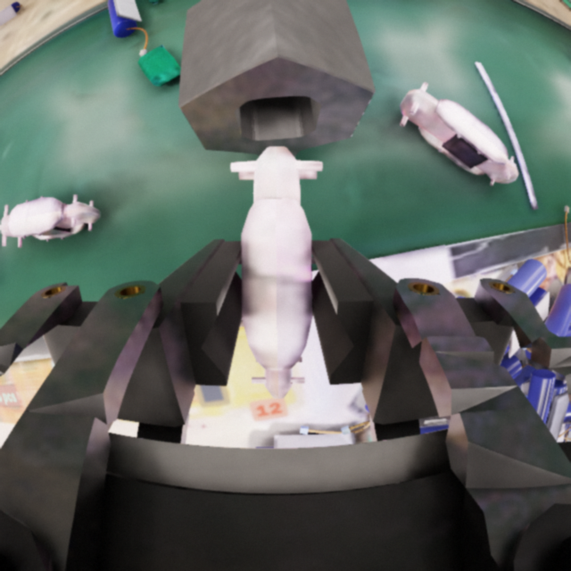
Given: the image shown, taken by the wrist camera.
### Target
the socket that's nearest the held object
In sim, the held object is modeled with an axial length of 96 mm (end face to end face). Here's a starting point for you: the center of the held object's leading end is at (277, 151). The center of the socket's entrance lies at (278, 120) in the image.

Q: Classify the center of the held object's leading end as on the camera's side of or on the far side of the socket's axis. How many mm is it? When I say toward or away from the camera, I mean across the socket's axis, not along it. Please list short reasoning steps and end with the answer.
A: Leading end at (277, 151), socket at (278, 120)
Gap along the axis ≈ 15.3 mm
Pushed straight in, it lands at (273, 116)
Its miss has a component of 4.5 px towards the camera
Scale that way ≈ 1.24 px/mm
Offset = 4.5 / 1.24 = 3.6 mm
Final answer: Camera's side, 3.6 mm

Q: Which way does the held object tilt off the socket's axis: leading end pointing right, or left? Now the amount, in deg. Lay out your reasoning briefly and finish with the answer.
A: Leading end at (277, 151)
50 mm back along its center line: (277, 285)
If it were straight, that would be at (290, 287)
The difference has a component of 13.1 px left
At about 2.78 px/mm, that's 13.1 / 2.78 = 4.7 mm
Its rear end leans asin(4.7 / 50) = 5° that way, so its leading end points right
Final answer: Right, 5 degrees

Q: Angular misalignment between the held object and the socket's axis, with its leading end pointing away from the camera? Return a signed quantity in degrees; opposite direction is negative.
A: -9

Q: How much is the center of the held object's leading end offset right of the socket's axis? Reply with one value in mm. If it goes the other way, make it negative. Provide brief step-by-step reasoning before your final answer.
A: Leading end at (277, 151), socket at (278, 120)
Gap along the axis ≈ 15.3 mm
Pushed straight in, it lands at (273, 116)
Its miss has a component of 4.1 px left
Scale that way ≈ 2.6 px/mm
Offset = 4.1 / 2.6 = 1.6 mm
Final answer: -1.6

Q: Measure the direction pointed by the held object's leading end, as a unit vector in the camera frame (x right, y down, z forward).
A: [0.00, -0.98, -0.21]

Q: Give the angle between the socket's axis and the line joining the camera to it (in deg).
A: 60 degrees

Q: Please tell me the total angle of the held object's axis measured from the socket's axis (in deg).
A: 11 degrees

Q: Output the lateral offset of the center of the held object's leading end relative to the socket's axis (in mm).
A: 3.9 mm
